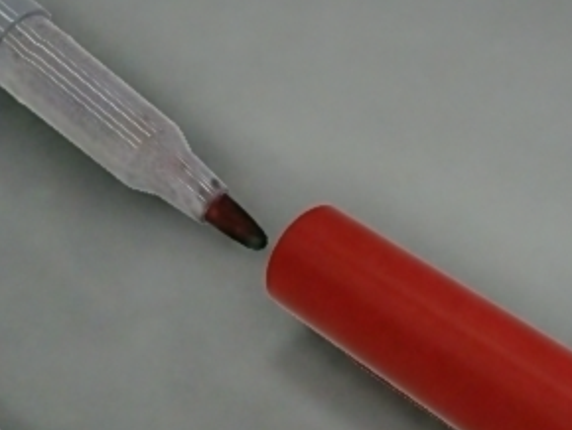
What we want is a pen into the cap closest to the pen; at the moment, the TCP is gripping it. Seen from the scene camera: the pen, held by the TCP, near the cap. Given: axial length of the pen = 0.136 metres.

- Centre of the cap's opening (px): [303, 253]
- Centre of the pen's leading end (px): [265, 246]
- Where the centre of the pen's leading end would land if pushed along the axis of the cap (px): [330, 289]
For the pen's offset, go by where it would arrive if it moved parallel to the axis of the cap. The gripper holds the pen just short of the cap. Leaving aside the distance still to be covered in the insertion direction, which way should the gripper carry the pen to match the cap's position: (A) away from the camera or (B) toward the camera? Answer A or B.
B
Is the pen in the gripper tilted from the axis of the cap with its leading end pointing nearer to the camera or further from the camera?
Further
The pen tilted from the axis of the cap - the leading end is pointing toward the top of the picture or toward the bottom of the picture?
Down
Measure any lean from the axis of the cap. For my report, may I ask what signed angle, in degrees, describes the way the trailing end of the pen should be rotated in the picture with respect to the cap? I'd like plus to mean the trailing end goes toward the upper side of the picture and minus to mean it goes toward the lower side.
-5°
